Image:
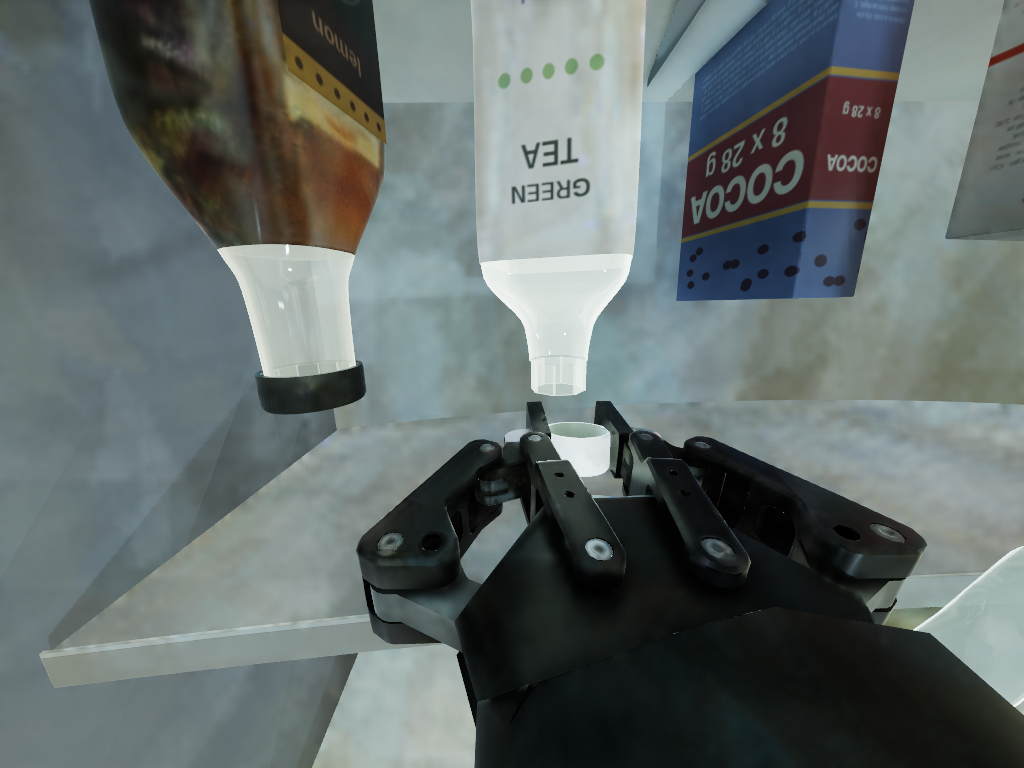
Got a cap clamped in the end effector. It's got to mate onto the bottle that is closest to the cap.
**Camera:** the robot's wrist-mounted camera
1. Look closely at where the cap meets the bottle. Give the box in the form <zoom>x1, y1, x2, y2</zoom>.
<zoom>490, 360, 640, 510</zoom>
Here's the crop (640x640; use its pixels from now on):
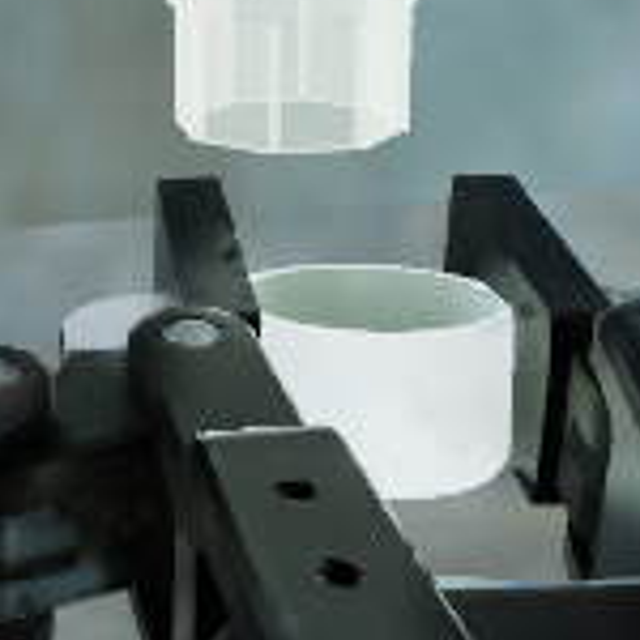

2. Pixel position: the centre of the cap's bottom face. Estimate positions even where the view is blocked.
[367, 297]

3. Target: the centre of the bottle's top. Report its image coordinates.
[289, 123]

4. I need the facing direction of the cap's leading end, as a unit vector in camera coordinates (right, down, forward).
[-0.01, -0.99, -0.12]

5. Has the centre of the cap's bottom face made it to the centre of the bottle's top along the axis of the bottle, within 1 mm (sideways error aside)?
No

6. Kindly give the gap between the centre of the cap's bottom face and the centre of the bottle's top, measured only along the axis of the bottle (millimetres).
18 mm

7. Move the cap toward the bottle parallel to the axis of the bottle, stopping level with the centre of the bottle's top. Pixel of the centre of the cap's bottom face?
[371, 137]

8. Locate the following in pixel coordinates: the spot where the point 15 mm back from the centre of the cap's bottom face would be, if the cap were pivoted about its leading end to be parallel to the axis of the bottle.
[363, 425]

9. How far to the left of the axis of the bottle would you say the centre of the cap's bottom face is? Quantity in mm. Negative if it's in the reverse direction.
-9

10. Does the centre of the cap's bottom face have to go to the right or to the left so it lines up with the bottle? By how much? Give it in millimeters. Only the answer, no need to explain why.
Left, 9 mm

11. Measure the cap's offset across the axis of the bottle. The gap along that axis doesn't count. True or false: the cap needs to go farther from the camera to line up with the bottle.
True

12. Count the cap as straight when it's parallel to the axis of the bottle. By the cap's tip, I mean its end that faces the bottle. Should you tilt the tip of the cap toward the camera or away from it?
toward

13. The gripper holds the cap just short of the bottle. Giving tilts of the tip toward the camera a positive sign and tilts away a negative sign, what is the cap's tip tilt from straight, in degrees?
-7°
